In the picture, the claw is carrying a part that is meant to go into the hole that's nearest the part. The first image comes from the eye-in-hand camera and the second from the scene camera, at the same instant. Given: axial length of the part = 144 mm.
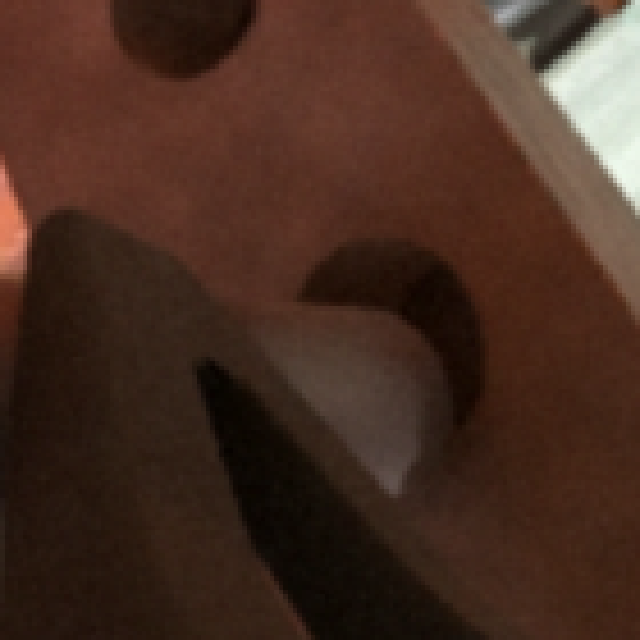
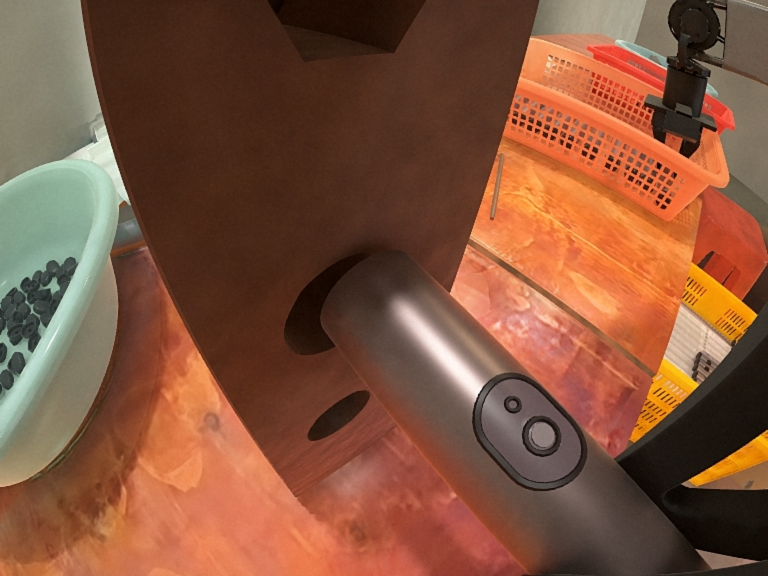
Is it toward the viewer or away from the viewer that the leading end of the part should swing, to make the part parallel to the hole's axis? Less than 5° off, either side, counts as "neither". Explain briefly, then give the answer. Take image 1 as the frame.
Leading end at (365, 401)
10 mm back along its center line: (333, 405)
If it were straight, that would be at (329, 407)
The difference has a component of 4.3 px toward the viewer
At about 7.55 px/mm, that's 4.3 / 7.55 = 0.6 mm
Its rear end leans asin(0.6 / 10) = 3° that way, so its leading end points away from the viewer
Answer: neither
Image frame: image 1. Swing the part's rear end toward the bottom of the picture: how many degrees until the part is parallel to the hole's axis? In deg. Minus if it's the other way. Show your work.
Leading end at (365, 401)
10 mm back along its center line: (333, 405)
If it were straight, that would be at (329, 407)
The difference has a component of 1.5 px toward the top of the picture
At about 9.02 px/mm, that's 1.5 / 9.02 = 0.2 mm
Its rear end leans asin(0.2 / 10) = 1° that way, so its leading end points toward the bottom of the picture
Answer: 1
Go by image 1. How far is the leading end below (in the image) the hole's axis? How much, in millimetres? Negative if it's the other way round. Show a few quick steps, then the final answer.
Leading end at (365, 401), hole at (382, 347)
Gap along the axis ≈ 4.1 mm
Pushed straight in, it lands at (378, 399)
Its miss has a component of 51.9 px toward the bottom of the picture
Scale that way ≈ 8.17 px/mm
Offset = 51.9 / 8.17 = 6.4 mm
Answer: 6.4
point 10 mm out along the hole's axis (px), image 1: (348, 349)
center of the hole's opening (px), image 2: (340, 307)
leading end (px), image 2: (369, 295)
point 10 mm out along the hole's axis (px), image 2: (370, 339)
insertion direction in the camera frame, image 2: [-0.64, -0.62, 0.46]
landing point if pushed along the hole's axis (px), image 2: (356, 283)
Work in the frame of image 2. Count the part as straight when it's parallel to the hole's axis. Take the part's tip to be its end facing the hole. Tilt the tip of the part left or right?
Left
